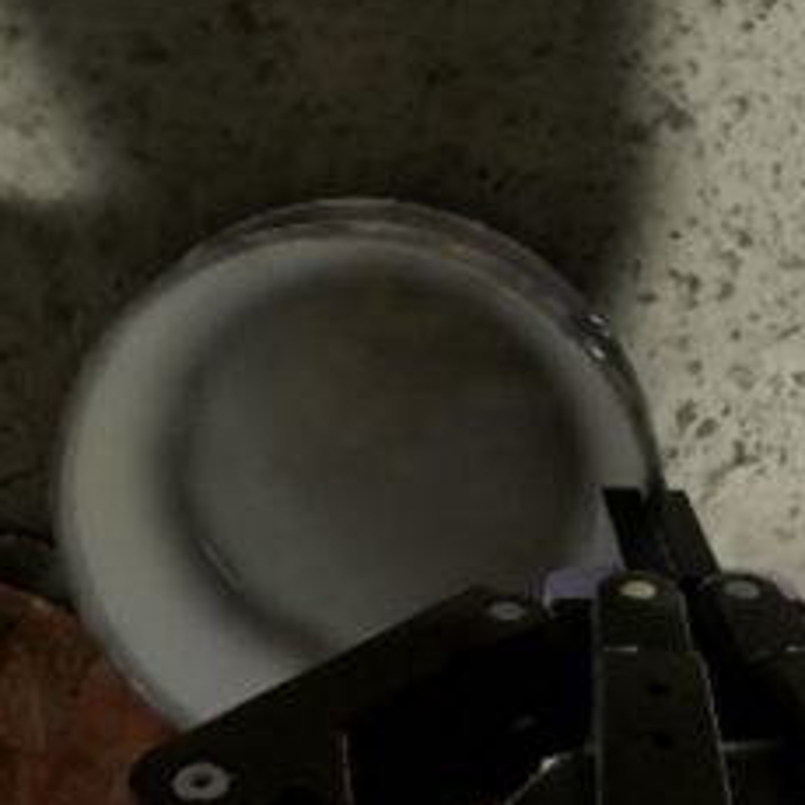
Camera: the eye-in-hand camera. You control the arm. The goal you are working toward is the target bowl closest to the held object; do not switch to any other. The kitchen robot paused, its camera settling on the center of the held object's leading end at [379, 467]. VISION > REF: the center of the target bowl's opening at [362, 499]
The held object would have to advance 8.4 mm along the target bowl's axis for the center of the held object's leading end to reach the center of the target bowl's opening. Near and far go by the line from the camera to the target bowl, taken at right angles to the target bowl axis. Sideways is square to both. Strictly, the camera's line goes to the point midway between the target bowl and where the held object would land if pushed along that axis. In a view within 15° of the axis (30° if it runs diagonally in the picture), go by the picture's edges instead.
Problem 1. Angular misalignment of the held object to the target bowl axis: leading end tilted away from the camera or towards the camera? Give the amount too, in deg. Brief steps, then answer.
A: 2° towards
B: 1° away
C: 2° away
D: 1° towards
Leading end at [379, 467]
30 mm back along its center line: [356, 523]
If it were straight, that would be at [355, 527]
The difference has a component of 4.2 px towards the camera
At about 4.82 px/mm, that's 4.2 / 4.82 = 0.9 mm
Its rear end leans asin(0.9 / 30) = 2° that way, so its leading end points away from the camera
So: C
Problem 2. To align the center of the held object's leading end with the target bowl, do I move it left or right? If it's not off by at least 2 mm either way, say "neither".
neither
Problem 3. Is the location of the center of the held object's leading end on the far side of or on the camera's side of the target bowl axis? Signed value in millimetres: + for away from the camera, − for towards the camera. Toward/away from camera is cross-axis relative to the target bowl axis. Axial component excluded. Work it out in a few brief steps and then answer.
Leading end at [379, 467], target bowl at [362, 499]
Gap along the axis ≈ 8.4 mm
Pushed straight in, it lands at [385, 453]
Its miss has a component of 51.8 px towards the camera
Scale that way ≈ 4.09 px/mm
Offset = 51.8 / 4.09 = 12.7 mm
So: -12.7
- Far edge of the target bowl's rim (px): [281, 705]
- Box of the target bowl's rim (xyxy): [101, 217, 642, 724]
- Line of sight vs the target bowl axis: 26°
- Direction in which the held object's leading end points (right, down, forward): [0.03, -0.25, 0.97]
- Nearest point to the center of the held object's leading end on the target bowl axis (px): [356, 515]
